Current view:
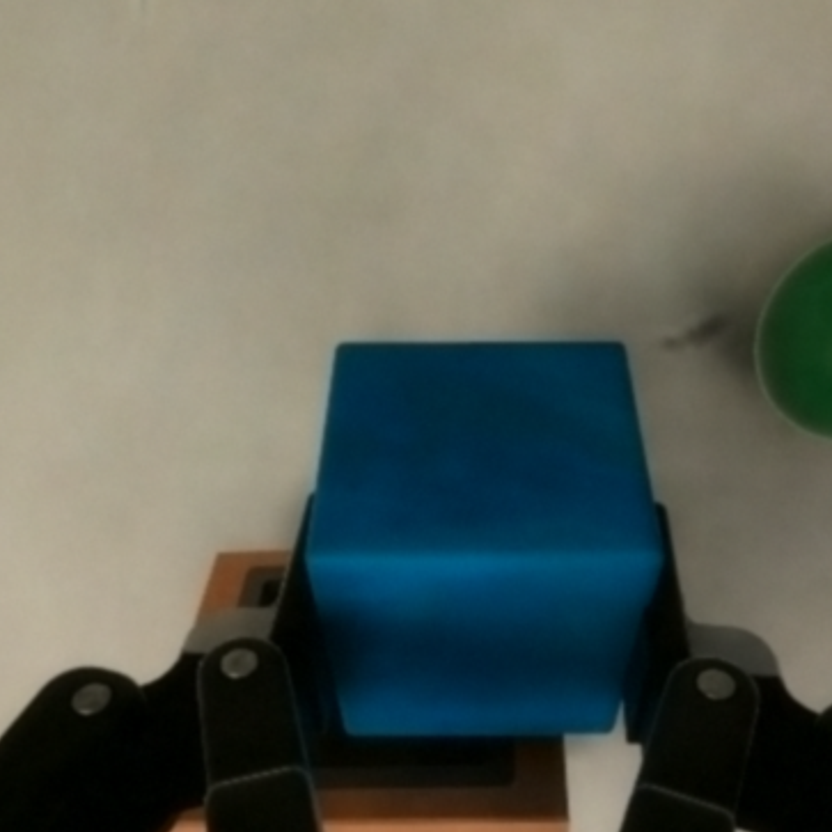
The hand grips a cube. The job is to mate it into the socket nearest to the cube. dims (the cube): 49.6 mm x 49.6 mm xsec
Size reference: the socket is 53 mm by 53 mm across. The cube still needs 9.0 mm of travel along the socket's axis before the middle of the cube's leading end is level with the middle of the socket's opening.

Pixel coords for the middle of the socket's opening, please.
(364, 662)

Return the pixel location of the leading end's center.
(477, 629)

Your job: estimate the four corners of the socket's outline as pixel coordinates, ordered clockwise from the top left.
(264, 579), (489, 572), (488, 765), (214, 769)

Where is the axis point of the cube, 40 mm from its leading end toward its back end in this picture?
(481, 483)

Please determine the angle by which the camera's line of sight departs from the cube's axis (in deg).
36 degrees

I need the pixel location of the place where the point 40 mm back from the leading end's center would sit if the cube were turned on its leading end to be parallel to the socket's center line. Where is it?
(464, 465)

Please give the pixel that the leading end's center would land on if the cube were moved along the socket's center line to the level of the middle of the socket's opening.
(480, 659)

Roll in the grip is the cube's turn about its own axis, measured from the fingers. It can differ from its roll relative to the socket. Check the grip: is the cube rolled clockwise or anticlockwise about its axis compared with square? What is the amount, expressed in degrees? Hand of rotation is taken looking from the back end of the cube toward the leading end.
anticlockwise, 3 degrees

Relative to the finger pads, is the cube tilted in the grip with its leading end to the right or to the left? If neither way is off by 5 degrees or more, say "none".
none

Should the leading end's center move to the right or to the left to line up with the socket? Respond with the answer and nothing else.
left

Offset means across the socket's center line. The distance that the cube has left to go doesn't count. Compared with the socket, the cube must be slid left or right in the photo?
Left

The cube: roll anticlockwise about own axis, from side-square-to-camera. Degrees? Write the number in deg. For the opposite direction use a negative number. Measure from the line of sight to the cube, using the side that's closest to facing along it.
2

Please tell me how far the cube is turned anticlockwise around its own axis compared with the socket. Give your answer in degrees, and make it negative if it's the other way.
1

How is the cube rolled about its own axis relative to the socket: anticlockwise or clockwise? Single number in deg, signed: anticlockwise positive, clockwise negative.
1

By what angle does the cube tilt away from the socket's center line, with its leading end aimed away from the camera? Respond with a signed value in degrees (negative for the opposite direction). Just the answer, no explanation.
7

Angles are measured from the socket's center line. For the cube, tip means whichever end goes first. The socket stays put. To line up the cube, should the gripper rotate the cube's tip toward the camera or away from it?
Rotate the tip 7° toward the camera.

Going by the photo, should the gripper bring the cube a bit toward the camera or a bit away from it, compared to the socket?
A bit away from the camera, 4.4 mm.

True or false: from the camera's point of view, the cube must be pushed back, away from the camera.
True

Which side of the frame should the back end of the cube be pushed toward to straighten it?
Left

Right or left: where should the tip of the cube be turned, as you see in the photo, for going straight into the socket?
right
